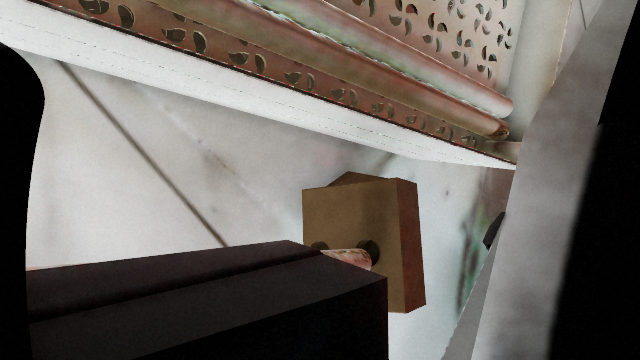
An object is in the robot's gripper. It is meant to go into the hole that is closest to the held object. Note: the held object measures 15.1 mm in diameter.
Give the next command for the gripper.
Move the object 4.8 mm toward the top of the picture and 1.7 mm away from the viewer. Then push it straight in.
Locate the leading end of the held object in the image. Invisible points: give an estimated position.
(359, 262)
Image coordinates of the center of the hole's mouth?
(367, 252)
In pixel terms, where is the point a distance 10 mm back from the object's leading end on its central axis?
(350, 263)
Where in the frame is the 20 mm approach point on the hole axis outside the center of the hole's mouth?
(350, 254)
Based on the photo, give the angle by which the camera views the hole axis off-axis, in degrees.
27°
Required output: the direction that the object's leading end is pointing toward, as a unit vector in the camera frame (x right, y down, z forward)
[0.54, 0.12, 0.83]
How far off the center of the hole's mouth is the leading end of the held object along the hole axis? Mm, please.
13.9 mm
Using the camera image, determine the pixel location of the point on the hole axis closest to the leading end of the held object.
(355, 253)
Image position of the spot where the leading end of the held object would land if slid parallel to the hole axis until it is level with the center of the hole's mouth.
(370, 260)
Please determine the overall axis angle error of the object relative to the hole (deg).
1°
